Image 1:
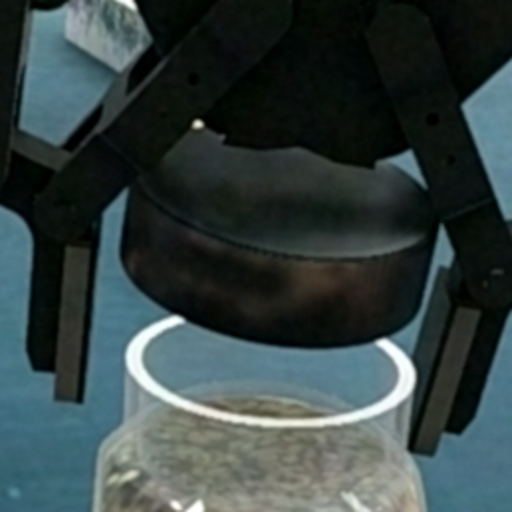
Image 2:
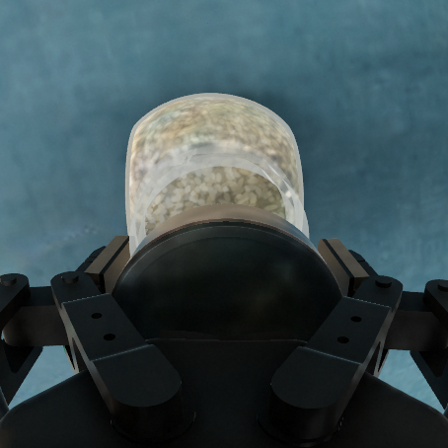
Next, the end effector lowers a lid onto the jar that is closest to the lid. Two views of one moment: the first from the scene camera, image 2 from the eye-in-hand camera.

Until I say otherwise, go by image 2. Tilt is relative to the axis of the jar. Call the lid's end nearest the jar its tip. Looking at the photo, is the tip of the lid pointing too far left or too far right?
It's pointing too far right.
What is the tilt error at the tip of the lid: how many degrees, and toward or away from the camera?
7° away from the camera
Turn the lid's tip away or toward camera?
toward
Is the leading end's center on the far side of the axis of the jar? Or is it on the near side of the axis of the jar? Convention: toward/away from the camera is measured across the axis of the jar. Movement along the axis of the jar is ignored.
far side
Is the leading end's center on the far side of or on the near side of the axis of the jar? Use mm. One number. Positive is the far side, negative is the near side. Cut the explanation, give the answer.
13.7
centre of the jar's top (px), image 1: (270, 363)
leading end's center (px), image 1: (271, 272)
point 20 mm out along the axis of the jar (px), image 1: (277, 273)
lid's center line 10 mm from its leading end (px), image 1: (279, 229)
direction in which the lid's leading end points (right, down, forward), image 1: [-0.15, 0.81, 0.56]
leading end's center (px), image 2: (226, 306)
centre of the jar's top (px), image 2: (220, 246)
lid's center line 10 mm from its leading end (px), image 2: (226, 321)
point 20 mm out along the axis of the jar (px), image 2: (226, 275)
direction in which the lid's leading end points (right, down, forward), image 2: [-0.05, -0.12, 0.99]
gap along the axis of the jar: 14.9 mm
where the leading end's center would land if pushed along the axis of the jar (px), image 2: (222, 283)
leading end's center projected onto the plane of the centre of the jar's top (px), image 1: (265, 337)
